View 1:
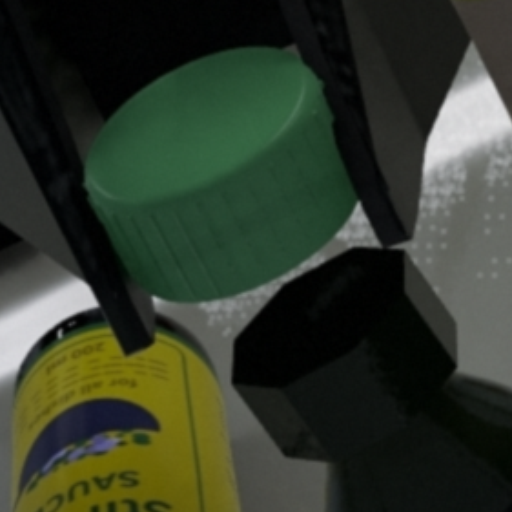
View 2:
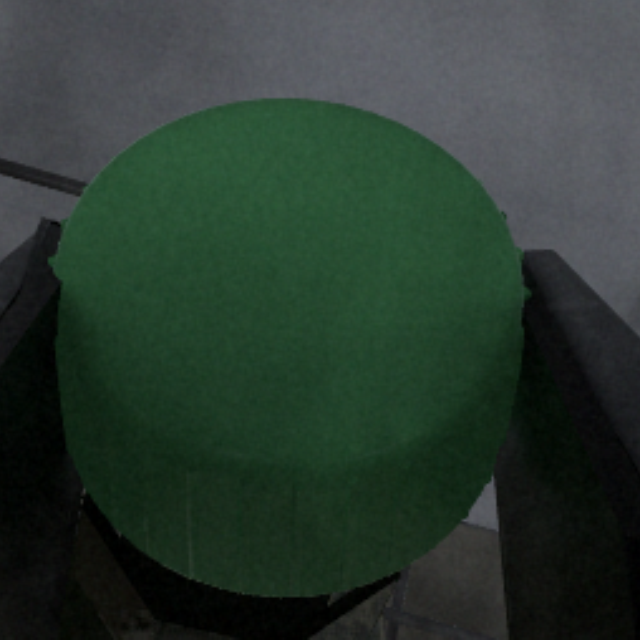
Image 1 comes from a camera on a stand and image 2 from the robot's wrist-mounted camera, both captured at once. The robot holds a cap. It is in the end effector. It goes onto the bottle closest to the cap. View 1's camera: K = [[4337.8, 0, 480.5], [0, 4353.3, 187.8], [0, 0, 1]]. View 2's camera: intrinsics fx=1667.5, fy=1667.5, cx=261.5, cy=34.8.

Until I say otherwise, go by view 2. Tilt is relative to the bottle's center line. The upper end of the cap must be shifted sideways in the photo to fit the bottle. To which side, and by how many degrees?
Right, 8°

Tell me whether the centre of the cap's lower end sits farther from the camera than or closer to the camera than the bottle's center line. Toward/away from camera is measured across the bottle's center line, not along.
Closer

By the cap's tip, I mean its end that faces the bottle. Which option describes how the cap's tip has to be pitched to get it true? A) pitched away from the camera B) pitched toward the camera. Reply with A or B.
A

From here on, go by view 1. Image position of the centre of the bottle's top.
[315, 316]

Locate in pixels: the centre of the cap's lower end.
[248, 219]

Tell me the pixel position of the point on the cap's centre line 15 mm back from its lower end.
[204, 138]

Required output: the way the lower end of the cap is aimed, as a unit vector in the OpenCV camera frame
[0.38, 0.76, 0.52]

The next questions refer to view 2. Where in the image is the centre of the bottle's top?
[254, 480]

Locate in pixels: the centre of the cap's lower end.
[283, 394]

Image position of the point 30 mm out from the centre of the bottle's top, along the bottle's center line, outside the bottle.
[304, 310]

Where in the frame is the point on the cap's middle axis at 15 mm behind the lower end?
[287, 283]

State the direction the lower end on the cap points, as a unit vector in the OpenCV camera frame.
[-0.01, 0.72, 0.70]

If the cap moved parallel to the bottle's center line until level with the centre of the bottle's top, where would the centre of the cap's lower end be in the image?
[254, 489]

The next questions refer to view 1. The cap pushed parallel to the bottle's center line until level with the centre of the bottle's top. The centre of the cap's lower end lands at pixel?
[314, 313]
